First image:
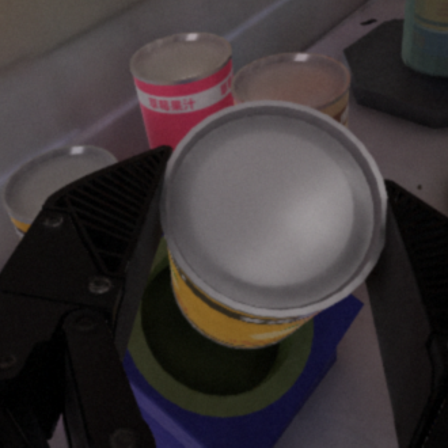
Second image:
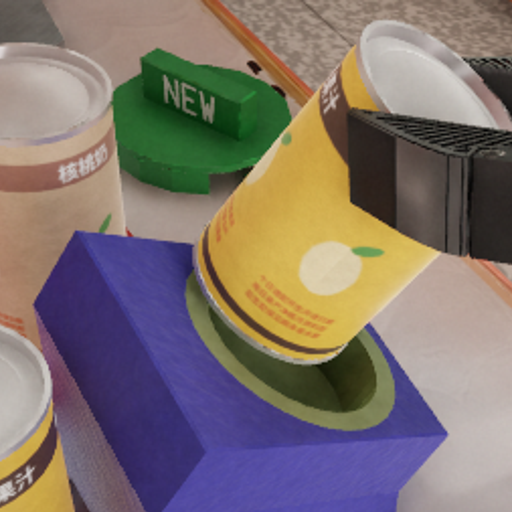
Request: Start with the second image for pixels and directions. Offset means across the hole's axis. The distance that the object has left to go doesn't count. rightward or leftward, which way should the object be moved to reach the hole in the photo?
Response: rightward

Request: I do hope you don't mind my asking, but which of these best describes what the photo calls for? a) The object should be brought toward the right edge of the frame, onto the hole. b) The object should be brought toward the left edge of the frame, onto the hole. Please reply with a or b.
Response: a

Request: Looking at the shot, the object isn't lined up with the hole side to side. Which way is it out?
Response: Left

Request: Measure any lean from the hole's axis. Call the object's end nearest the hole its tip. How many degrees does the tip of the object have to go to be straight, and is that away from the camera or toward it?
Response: 9°, toward the camera

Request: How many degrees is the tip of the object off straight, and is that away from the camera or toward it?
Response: 9°, away from the camera

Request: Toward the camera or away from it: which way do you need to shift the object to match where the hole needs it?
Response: Toward

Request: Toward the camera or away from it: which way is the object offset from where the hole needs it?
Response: Away

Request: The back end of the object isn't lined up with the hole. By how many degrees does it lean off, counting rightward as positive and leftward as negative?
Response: +6°
